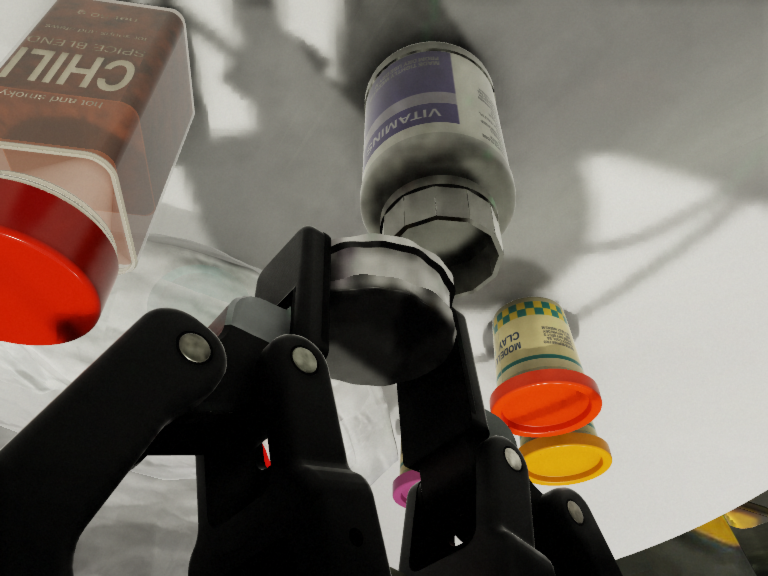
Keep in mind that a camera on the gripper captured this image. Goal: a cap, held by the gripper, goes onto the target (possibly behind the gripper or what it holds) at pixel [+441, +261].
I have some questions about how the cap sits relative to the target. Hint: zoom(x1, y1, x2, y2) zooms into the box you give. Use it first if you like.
zoom(170, 30, 570, 430)
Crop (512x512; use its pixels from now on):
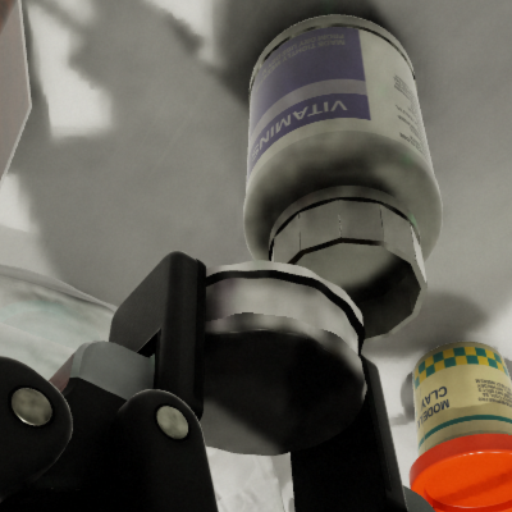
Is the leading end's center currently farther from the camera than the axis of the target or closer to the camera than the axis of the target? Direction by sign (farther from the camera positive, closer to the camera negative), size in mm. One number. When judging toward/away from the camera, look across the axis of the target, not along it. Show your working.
Leading end at (259, 336), target at (348, 296)
Gap along the axis ≈ 19.0 mm
Pushed straight on, it lands at (261, 266)
Its miss has a component of 32.4 px closer to the camera
Scale that way ≈ 3.33 px/mm
Offset = 32.4 / 3.33 = 9.7 mm
=> -9.7
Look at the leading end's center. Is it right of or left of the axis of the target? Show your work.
Leading end at (259, 336), target at (348, 296)
Gap along the axis ≈ 19.0 mm
Pushed straight on, it lands at (261, 266)
Its miss has a component of 86.0 px left
Scale that way ≈ 4.72 px/mm
Offset = 86.0 / 4.72 = 18.2 mm
=> left
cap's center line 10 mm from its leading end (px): (258, 377)
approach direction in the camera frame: [0.00, -0.75, 0.66]
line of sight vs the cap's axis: 49 deg
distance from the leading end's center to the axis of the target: 20.6 mm
